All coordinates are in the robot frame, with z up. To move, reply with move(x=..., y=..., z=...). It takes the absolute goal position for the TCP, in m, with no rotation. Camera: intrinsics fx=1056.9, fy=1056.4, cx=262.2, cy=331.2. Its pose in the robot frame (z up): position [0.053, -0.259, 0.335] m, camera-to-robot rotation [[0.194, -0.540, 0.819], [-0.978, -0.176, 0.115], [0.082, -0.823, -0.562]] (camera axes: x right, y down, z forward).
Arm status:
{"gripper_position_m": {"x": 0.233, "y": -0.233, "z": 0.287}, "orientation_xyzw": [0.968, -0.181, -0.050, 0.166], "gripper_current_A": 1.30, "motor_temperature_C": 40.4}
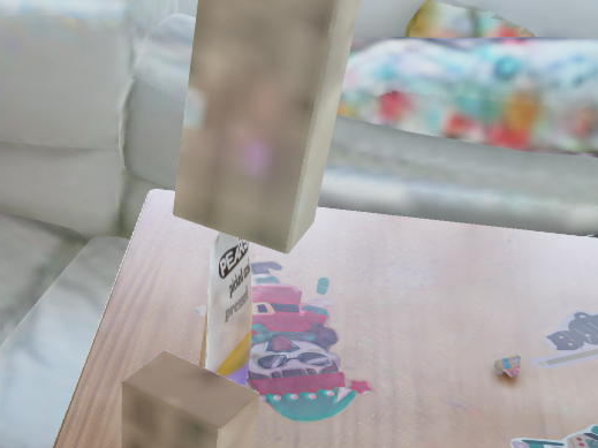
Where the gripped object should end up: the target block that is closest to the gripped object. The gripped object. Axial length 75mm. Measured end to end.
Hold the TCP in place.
move(x=0.233, y=-0.233, z=0.287)
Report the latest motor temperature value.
40.4 C
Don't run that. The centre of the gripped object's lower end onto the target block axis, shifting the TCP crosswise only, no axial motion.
move(x=0.219, y=-0.227, z=0.287)
